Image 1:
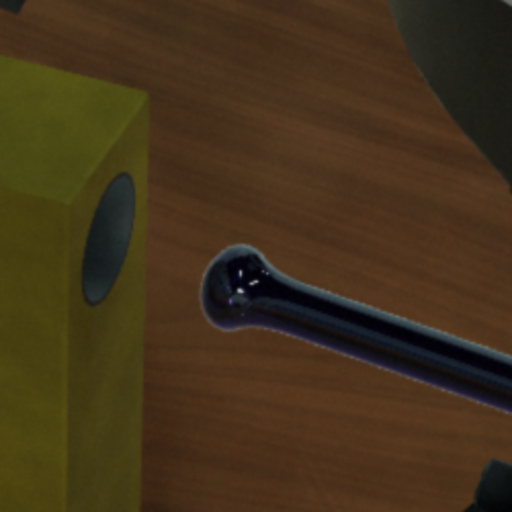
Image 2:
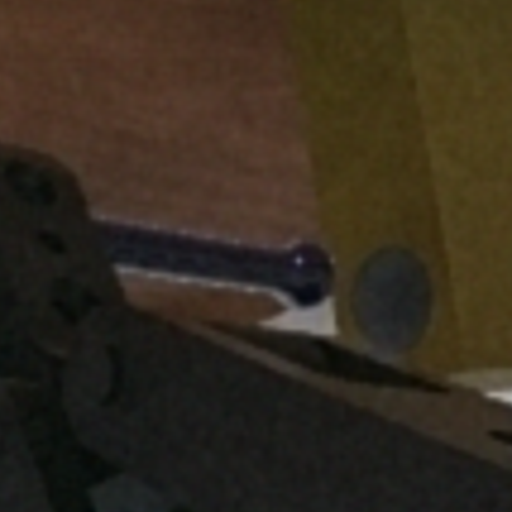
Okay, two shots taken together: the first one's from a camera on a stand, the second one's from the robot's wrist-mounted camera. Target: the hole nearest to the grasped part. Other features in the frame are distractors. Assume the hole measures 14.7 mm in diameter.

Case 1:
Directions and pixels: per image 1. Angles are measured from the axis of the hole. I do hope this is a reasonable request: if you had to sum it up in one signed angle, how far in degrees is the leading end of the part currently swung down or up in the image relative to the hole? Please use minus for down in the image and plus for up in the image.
+4.4°
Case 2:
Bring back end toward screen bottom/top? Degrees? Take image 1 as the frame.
Toward screen top, 4.4°
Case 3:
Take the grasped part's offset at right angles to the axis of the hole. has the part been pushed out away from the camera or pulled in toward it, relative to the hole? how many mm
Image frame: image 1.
pushed out away from the camera, 4.4 mm
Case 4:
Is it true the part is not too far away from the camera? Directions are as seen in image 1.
No
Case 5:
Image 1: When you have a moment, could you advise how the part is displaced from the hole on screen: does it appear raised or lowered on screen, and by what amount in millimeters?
Lowered, 1.4 mm
